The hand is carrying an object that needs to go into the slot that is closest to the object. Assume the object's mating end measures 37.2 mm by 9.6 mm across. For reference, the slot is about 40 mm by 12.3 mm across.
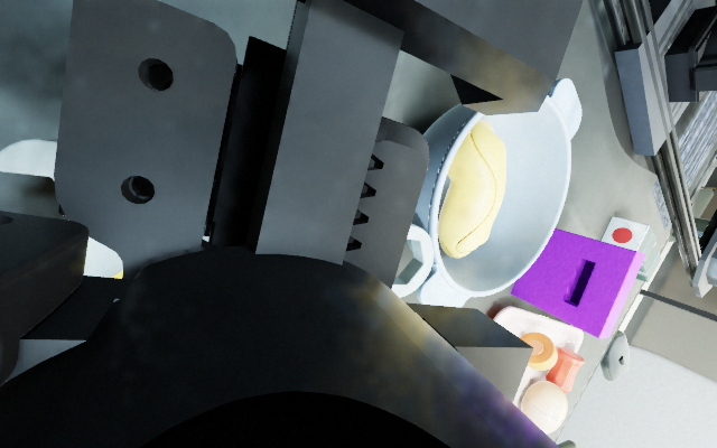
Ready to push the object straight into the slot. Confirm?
Not yet. Swing the object's rear end 4° nearer to the camera, pivoting on its leading end. Shift the object 1.5 mm nearer to the camera. Then slide it straight in.
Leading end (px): (426, 262)
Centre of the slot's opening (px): (578, 282)
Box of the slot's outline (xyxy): [562, 257, 596, 307]
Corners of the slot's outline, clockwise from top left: (579, 257), (596, 263), (577, 307), (562, 300)
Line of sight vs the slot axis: 21°
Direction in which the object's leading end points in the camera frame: [0.86, 0.15, 0.49]
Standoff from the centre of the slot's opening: 180.8 mm
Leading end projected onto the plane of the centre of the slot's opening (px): (576, 282)
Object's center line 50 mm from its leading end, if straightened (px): (348, 252)
